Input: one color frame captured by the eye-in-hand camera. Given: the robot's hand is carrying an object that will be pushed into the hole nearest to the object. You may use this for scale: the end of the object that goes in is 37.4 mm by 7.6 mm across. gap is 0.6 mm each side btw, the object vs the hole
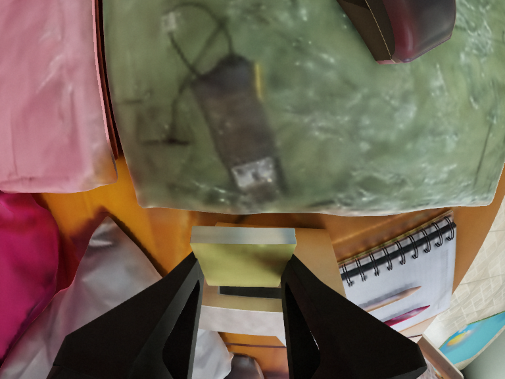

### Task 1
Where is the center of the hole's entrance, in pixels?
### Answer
(251, 291)
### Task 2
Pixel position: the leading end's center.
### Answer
(243, 280)
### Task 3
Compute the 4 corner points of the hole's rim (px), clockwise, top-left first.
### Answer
(219, 283), (284, 288), (285, 299), (216, 294)
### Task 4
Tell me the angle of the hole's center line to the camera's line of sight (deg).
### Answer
40
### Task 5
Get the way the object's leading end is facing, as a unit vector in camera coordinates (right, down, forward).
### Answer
[-0.03, 0.62, 0.78]
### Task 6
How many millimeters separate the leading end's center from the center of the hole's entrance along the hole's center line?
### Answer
12.6 mm
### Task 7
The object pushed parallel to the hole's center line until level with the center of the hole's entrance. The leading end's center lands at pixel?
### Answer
(242, 295)
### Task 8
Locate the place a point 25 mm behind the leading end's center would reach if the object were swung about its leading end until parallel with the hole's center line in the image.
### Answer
(244, 244)
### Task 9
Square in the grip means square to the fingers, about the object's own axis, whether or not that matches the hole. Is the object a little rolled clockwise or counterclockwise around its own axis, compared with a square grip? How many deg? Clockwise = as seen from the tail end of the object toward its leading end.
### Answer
0 deg
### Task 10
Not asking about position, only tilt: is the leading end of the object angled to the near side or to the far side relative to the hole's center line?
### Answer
Far side
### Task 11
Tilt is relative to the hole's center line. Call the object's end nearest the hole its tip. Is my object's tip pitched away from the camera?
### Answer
Yes.
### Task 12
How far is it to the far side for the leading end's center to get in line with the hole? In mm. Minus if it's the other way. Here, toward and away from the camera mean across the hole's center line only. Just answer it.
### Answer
2.8
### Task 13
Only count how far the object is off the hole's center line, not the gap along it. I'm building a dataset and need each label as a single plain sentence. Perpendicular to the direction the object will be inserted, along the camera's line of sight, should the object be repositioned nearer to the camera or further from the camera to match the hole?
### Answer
It should be repositioned further from the camera.
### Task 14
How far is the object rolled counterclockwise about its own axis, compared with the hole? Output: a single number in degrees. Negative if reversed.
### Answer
5
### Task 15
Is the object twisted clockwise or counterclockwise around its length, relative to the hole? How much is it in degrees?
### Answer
5 deg counterclockwise
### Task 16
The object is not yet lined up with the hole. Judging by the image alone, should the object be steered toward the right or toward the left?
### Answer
Toward the right
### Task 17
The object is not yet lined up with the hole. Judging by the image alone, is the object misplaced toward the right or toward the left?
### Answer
Toward the left
